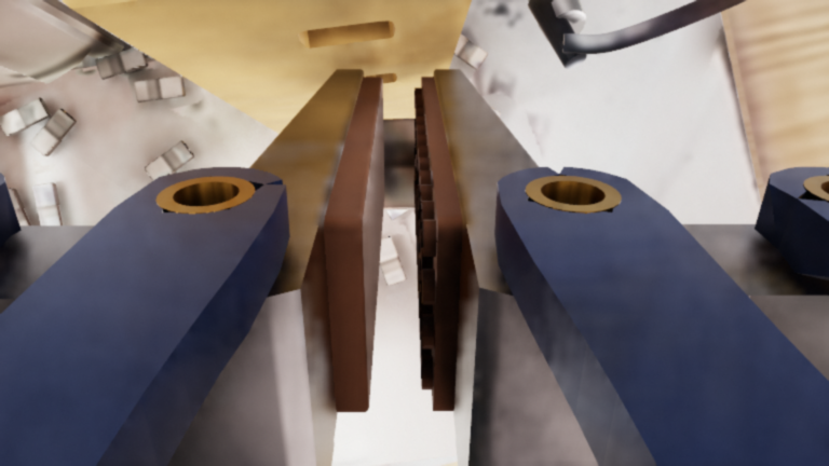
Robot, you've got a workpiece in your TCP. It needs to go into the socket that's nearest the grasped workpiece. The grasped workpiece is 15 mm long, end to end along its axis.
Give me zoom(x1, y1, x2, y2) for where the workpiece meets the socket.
zoom(270, 20, 510, 260)
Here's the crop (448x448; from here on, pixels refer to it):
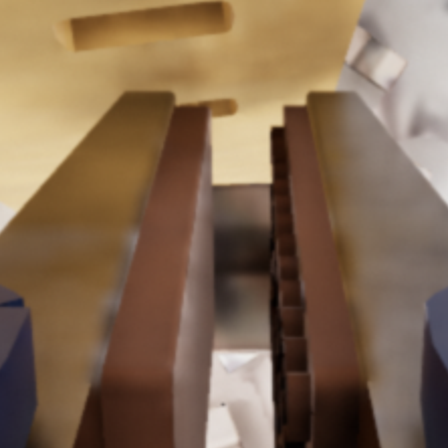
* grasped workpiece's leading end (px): (238, 185)
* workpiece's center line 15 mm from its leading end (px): (242, 348)
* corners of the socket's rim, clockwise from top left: (102, 114), (238, 96), (238, 114), (113, 130)
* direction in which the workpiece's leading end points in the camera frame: [-0.03, -1.00, 0.03]
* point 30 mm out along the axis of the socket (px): (215, 429)
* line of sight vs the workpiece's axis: 78°
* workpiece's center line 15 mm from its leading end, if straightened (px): (259, 348)
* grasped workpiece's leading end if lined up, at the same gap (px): (184, 197)
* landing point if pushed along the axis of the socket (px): (227, 99)
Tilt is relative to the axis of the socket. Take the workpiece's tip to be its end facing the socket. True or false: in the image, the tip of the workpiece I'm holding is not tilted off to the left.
True
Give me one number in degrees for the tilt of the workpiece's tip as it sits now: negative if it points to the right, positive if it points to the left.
-6°
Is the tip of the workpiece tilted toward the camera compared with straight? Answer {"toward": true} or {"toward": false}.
{"toward": false}
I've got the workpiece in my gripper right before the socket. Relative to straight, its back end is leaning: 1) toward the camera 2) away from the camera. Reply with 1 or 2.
1
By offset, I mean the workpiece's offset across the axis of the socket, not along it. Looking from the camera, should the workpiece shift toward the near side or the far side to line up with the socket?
Far side
